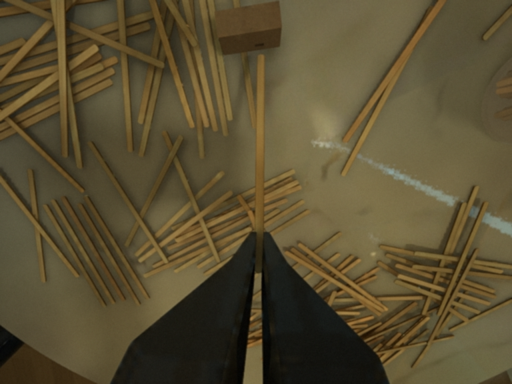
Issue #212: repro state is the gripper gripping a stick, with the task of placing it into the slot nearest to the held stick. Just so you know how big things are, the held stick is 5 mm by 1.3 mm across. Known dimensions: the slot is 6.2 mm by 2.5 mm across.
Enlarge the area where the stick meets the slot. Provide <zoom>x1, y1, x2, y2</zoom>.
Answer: <zoom>200, 10, 300, 110</zoom>
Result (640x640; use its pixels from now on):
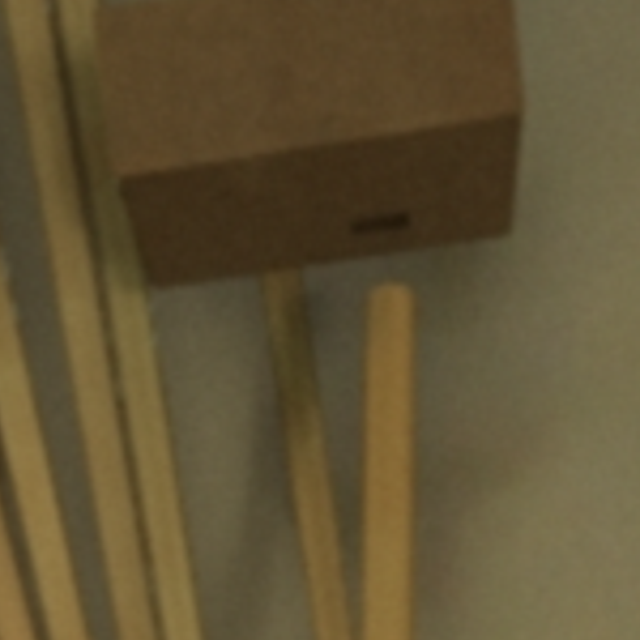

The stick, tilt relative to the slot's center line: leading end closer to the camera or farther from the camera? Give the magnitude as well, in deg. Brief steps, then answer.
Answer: If it were straight, the stick would be seen about 62° from end-on
It's seen about 46° from end-on
Its tail end leans 62 - 46 = 16° closer to the camera, so its leading end points farther from the camera
Answer: 16° farther
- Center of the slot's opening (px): (380, 223)
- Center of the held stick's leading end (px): (390, 289)
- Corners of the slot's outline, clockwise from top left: (349, 220), (411, 211), (411, 226), (351, 235)
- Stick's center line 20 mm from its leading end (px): (389, 463)
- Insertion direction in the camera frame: [-0.12, -0.99, -0.05]
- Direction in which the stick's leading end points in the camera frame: [0.01, -0.98, 0.21]
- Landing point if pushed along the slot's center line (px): (382, 217)
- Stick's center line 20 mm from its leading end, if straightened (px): (414, 491)
